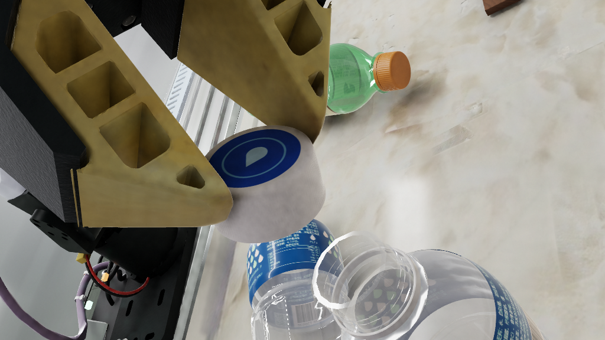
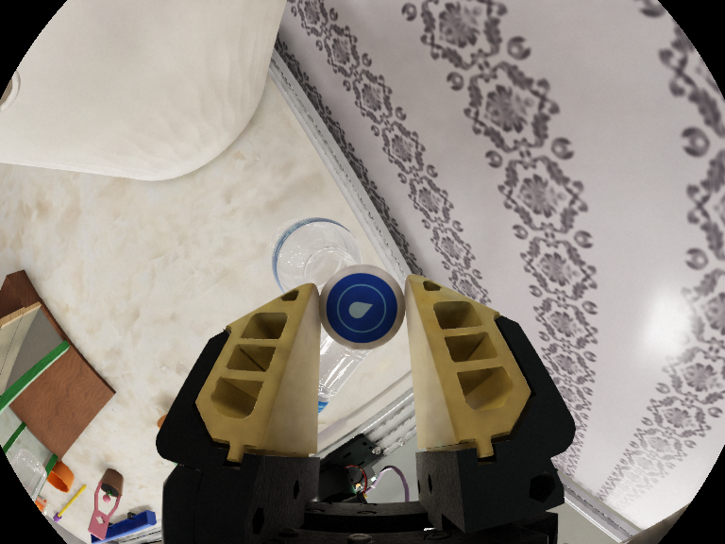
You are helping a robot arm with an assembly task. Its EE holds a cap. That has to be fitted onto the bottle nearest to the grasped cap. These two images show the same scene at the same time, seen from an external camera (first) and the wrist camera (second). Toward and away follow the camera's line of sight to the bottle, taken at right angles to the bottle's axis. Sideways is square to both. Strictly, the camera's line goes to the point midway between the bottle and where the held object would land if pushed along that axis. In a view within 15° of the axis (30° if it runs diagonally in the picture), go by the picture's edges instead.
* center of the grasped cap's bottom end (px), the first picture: (269, 202)
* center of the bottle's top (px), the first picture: (347, 268)
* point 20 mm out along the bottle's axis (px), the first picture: (309, 234)
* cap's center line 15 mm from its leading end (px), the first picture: (254, 157)
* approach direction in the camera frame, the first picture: [0.58, 0.56, 0.59]
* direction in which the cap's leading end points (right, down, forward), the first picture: [0.22, 0.79, 0.58]
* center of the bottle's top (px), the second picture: (337, 279)
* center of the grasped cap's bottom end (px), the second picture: (362, 303)
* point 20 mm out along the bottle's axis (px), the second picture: (349, 288)
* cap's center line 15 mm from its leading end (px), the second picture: (361, 308)
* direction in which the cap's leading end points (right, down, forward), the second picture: [0.03, -0.01, 1.00]
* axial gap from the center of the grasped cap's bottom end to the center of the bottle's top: 37 mm
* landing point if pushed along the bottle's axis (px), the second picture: (338, 282)
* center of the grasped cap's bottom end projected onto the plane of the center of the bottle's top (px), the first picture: (343, 267)

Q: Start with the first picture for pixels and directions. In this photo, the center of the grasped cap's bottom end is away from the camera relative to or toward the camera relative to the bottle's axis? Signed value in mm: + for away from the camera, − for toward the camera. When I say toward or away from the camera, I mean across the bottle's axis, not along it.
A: 2

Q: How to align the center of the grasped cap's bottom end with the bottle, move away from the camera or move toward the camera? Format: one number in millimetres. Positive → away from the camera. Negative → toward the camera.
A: -2

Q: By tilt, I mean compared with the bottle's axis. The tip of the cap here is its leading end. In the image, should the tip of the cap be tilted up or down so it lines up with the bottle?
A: up

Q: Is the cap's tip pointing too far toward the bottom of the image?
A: Yes

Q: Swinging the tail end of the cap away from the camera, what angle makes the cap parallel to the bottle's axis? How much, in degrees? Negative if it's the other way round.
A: 6
